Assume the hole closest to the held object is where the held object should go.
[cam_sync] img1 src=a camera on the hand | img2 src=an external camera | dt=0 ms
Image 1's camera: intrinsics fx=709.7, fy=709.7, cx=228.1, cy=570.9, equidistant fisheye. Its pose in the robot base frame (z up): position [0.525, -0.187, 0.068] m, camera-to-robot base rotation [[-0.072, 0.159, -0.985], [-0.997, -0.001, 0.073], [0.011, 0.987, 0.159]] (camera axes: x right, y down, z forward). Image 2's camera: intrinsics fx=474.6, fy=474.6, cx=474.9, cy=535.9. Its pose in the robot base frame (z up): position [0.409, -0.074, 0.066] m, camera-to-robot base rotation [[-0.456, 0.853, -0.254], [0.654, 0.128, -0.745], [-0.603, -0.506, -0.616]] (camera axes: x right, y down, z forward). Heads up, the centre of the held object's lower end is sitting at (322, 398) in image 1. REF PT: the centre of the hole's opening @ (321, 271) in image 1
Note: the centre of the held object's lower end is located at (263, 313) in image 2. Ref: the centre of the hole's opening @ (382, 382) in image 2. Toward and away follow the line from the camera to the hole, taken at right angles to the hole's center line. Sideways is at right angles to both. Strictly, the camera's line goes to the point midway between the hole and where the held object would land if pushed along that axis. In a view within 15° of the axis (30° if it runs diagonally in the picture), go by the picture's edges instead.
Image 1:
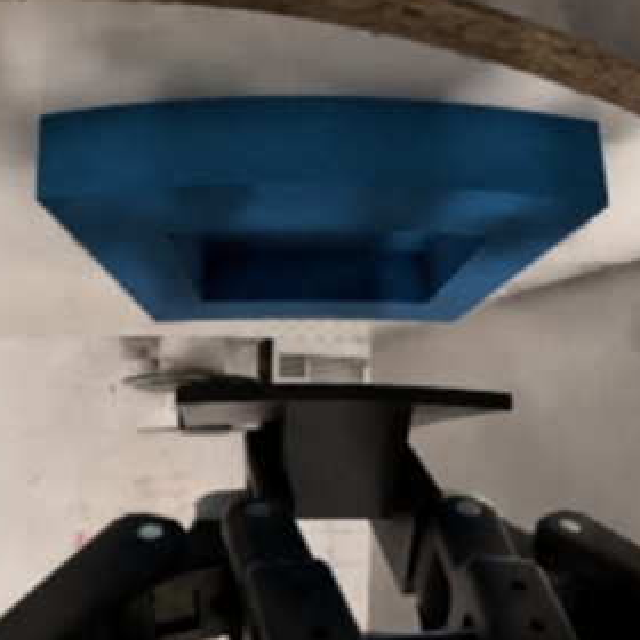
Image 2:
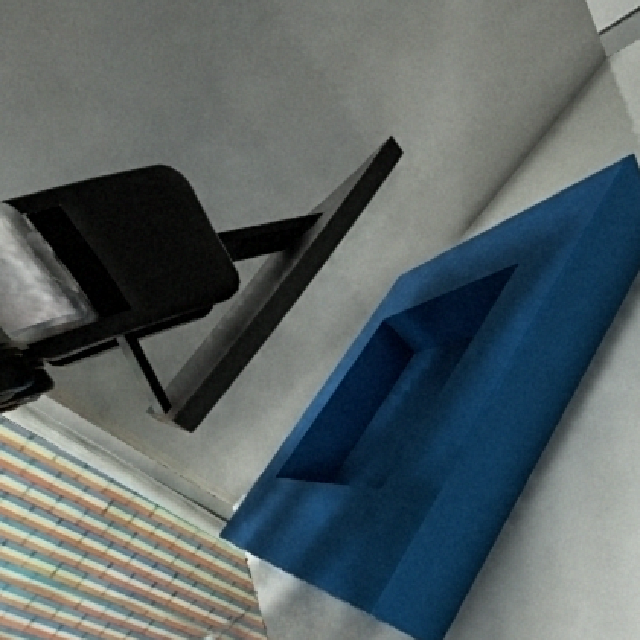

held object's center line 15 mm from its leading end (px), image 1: (322, 461)
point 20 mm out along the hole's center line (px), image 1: (323, 348)
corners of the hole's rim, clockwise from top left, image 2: (383, 319), (519, 262), (381, 488), (275, 477)
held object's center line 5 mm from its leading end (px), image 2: (244, 296)
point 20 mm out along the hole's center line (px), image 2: (327, 328)
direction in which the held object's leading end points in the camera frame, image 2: [0.61, 0.49, 0.62]
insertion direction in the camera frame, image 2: [0.60, 0.51, 0.62]
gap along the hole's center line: 33.2 mm
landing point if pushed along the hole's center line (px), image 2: (367, 407)
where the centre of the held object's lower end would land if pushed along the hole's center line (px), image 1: (319, 261)
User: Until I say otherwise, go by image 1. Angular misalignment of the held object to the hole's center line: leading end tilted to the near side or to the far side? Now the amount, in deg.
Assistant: far side, 1°
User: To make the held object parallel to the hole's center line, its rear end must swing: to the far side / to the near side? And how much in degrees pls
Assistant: far side, 1°
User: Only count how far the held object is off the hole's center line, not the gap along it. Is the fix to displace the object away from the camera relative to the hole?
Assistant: Yes
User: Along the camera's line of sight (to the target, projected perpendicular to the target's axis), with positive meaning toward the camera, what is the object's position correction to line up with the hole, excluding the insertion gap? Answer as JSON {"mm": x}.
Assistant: {"mm": -9.3}
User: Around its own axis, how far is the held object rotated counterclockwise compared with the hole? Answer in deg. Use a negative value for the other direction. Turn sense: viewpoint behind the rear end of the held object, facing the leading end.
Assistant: -6
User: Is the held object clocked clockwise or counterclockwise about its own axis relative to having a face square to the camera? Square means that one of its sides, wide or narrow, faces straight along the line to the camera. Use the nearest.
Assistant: clockwise
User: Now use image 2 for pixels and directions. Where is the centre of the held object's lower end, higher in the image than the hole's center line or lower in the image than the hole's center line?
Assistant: lower
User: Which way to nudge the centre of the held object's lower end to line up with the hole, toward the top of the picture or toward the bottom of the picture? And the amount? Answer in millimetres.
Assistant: up, 8.0 mm
